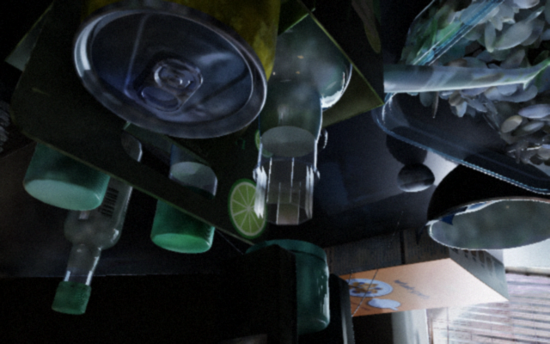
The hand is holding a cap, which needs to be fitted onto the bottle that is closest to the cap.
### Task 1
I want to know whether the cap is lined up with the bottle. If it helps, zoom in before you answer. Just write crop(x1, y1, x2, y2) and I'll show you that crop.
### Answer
crop(210, 140, 360, 290)
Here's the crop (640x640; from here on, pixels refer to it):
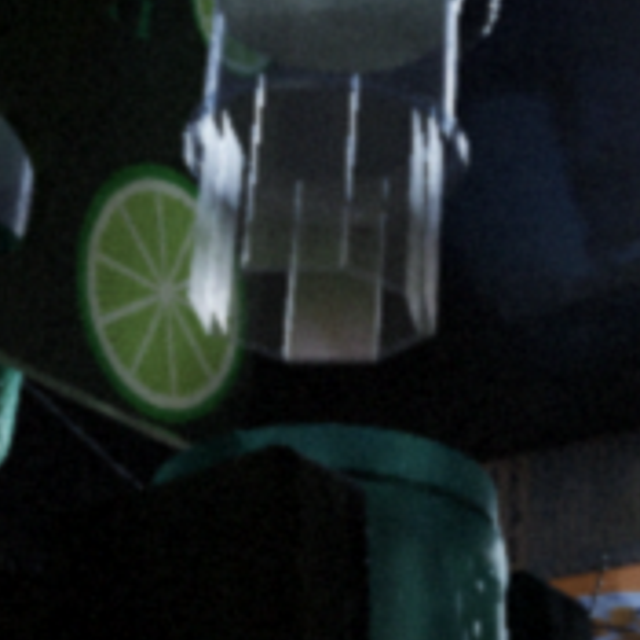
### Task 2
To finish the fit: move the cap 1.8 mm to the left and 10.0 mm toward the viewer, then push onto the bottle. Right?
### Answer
No. That move goes the wrong way. Tilt the cap's rear end 3° to the left and 3° away from the viewer, pivoting on its leading end. Move the cap 1.8 mm to the left and 10.0 mm away from the viewer. Then push it straight on.
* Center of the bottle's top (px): (312, 315)
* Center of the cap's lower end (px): (323, 494)
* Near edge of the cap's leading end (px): (328, 422)
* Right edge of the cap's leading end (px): (495, 499)
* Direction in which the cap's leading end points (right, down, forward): [0.02, -0.84, 0.55]
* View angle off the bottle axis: 66°
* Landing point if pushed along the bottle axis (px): (338, 264)
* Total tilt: 5°
